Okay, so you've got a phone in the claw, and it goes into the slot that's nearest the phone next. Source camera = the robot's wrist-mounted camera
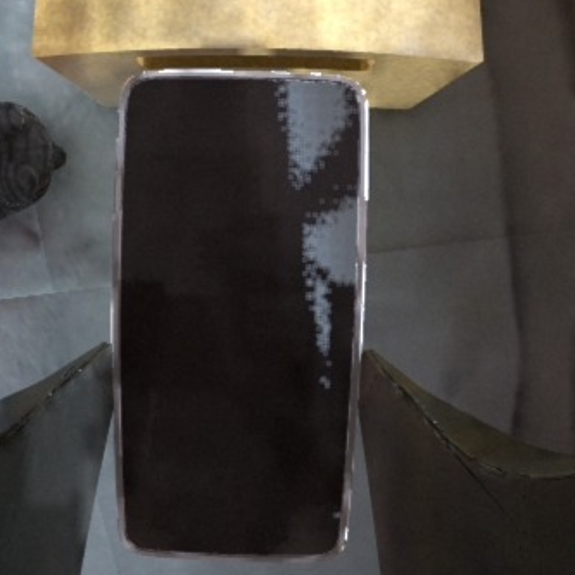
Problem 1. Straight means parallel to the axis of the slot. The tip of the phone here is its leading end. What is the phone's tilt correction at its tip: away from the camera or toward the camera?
The tip needs 4° toward the camera.

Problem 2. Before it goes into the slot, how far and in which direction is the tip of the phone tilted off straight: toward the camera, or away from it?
4° away from the camera
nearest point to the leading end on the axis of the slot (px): (255, 86)
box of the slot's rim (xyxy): [134, 57, 376, 71]

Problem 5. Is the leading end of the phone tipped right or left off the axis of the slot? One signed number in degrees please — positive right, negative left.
+1
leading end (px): (243, 74)
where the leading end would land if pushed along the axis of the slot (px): (244, 48)
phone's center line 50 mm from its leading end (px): (238, 255)
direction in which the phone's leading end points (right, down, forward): [0.03, -1.00, -0.06]
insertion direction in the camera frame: [0.01, -0.99, -0.13]
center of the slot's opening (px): (255, 61)

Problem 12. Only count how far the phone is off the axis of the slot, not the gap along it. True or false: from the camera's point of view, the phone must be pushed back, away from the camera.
True

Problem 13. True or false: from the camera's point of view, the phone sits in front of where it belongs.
True
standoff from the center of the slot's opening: 7.7 mm
